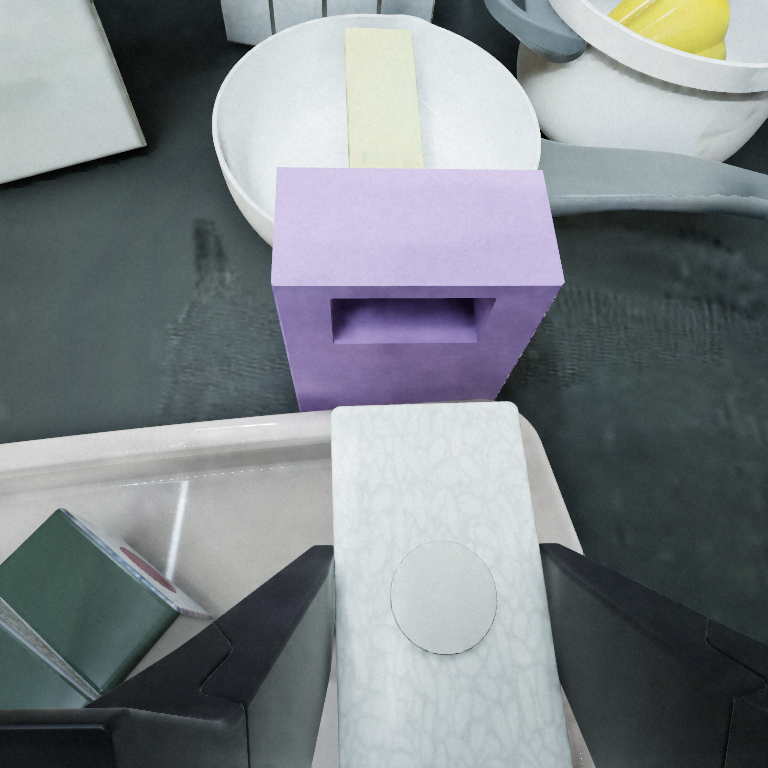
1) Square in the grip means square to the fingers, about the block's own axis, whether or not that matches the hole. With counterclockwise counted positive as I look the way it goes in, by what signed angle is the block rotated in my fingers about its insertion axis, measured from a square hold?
-4°
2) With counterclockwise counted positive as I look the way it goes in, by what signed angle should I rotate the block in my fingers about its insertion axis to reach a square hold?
4°
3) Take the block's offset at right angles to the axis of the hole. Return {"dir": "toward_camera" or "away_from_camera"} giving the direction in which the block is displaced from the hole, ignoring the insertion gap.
{"dir": "toward_camera"}
